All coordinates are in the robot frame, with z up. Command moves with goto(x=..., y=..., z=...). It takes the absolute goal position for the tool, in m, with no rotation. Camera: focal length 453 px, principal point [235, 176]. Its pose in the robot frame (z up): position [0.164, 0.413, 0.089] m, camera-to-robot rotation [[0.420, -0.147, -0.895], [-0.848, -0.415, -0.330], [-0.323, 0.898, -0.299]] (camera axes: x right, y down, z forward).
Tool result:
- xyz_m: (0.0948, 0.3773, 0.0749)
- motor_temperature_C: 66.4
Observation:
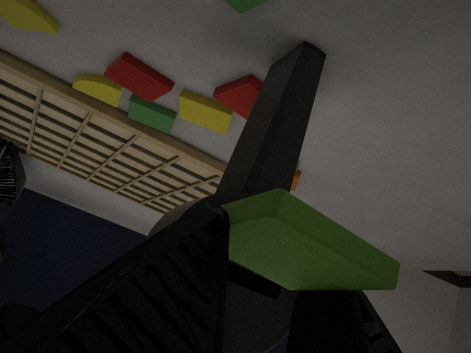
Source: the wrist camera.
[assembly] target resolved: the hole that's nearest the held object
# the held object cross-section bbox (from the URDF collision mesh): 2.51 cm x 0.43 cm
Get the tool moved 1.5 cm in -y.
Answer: goto(x=0.0948, y=0.3623, z=0.0749)
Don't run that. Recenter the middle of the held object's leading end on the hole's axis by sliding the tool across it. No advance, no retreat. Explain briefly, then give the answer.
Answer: Now at (0.0948, 0.3773, 0.0749)
Move by (0.0000, -0.0174, -0.0009)
x: 0.0948 + 0.0000 = 0.0948
y: 0.3773 - 0.0174 = 0.3599
z: 0.0749 - 0.0009 = 0.0740
Answer: goto(x=0.0948, y=0.3599, z=0.0740)
